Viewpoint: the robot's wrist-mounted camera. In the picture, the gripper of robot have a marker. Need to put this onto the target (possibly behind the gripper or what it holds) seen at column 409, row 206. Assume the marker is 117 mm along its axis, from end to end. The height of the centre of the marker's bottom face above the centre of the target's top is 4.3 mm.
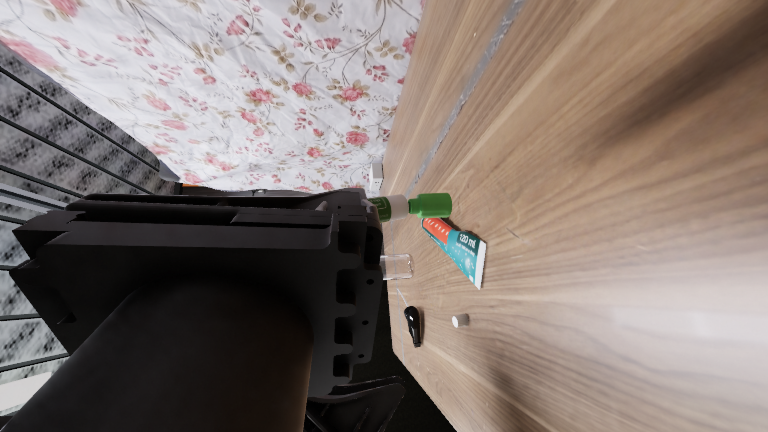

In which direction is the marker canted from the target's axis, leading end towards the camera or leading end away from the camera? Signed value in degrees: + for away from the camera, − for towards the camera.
20
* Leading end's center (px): (402, 206)
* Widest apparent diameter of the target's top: 15 px
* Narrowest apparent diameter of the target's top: 4 px
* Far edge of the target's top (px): (407, 206)
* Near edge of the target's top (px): (411, 206)
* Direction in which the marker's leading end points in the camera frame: [0.87, -0.15, 0.47]
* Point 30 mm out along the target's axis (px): (365, 208)
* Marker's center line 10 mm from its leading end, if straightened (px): (387, 206)
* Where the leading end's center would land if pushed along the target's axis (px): (408, 206)
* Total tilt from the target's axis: 21°
